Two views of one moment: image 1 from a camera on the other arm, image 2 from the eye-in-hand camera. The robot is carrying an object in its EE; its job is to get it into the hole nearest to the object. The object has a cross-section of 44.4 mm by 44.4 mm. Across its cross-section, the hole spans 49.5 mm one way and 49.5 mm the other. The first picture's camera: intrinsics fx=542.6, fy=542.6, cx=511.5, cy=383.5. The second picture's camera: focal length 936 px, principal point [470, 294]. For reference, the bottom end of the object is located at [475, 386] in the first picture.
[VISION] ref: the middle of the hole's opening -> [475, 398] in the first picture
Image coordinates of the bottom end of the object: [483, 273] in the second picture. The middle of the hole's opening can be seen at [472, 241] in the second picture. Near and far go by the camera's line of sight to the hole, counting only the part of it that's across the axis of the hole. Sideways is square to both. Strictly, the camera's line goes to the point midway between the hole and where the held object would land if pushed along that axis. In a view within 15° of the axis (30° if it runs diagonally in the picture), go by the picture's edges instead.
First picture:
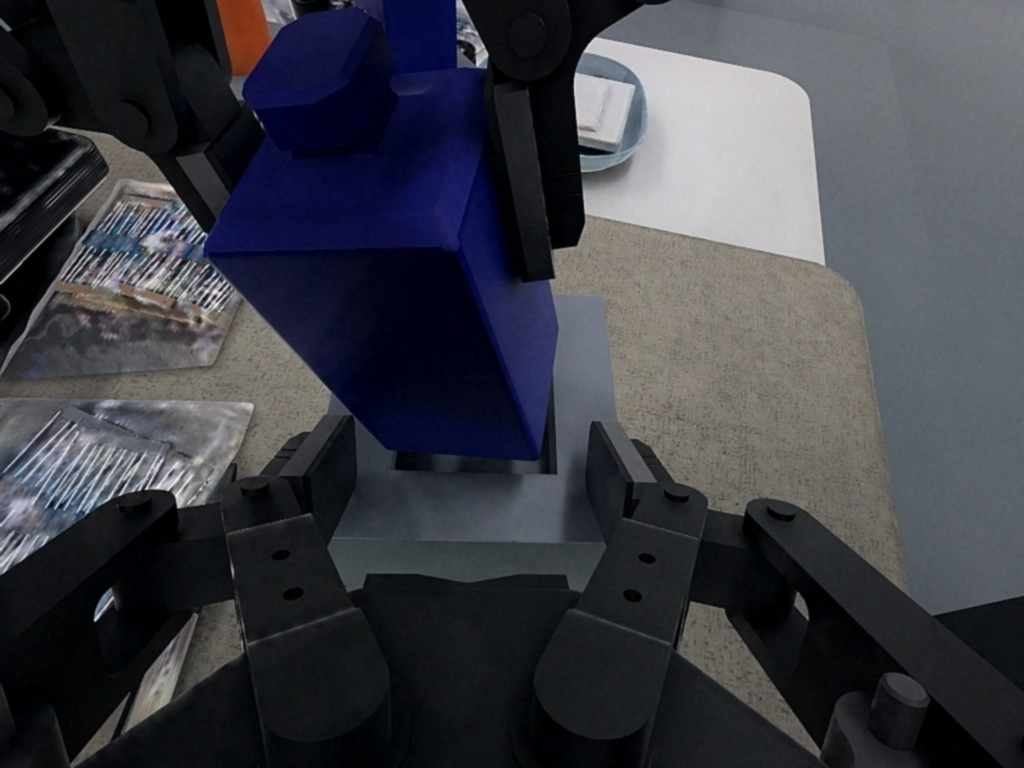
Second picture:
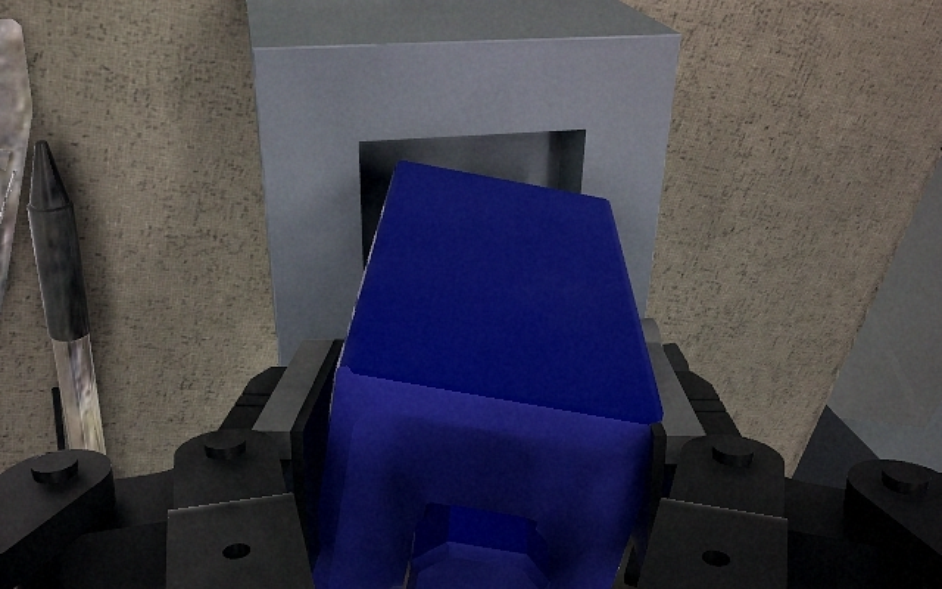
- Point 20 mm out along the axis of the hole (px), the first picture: [476, 362]
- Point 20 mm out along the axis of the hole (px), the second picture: [495, 281]
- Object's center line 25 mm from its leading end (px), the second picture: [481, 333]
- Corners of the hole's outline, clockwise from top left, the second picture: [357, 140], [586, 127], [570, 326], [365, 348]
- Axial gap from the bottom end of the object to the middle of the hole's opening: 11.2 mm
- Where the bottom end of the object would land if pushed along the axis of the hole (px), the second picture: [471, 251]
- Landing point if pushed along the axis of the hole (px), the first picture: [474, 405]
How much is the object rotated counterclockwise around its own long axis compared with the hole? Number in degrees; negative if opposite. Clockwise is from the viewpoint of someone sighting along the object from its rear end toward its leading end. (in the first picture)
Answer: -9.4
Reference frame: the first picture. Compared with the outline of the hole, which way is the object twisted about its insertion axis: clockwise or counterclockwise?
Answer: It's twisted clockwise.
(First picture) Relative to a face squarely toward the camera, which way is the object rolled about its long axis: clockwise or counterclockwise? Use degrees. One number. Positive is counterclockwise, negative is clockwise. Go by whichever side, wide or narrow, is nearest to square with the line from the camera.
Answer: -33.6
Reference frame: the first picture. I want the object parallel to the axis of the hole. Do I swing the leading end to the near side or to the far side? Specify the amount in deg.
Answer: Near side, 0.1°
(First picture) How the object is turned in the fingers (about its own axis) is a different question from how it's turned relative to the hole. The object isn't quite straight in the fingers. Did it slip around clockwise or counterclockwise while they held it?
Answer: It slipped around clockwise, 10.6 degrees.
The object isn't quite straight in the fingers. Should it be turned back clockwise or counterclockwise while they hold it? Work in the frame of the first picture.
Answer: It should be turned back counterclockwise, 10.6 degrees.
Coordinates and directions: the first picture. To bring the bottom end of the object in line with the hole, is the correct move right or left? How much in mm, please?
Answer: Right, 0.2 mm
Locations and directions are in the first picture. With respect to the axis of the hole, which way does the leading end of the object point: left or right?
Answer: Right
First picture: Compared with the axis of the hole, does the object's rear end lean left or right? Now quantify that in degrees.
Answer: Left, 15.3°
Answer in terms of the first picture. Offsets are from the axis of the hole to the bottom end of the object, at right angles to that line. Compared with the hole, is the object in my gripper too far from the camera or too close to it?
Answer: It's too close to the camera.
